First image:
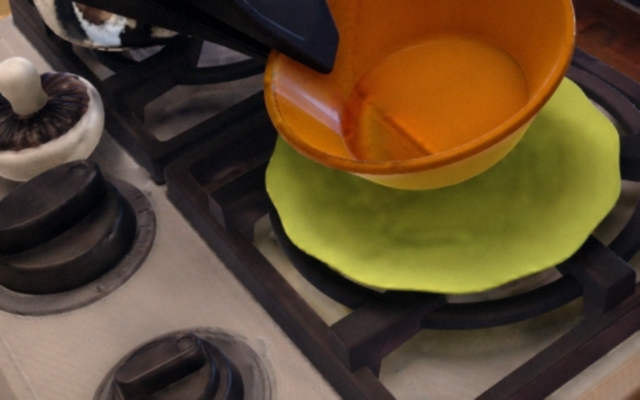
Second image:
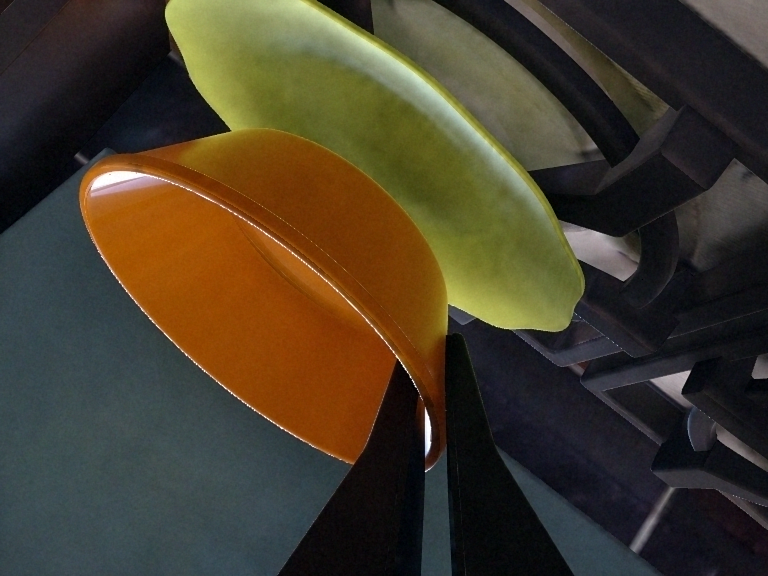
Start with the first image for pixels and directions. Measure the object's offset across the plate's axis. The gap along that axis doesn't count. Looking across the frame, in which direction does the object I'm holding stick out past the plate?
To the left.

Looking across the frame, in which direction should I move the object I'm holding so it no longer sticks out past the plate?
To the right.

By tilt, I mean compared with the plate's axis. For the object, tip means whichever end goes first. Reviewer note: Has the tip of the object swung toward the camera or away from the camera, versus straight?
The tip has swung 6.2° away from the camera.

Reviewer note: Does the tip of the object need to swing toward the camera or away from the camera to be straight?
The tip needs to swing 6.2° toward the camera.

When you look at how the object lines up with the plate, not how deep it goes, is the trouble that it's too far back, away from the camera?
Yes

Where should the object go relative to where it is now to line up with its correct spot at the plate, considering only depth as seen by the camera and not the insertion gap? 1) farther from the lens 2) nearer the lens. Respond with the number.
2

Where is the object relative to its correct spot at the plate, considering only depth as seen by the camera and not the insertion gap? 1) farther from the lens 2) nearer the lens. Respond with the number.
1

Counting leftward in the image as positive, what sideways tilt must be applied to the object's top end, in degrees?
-8.5°
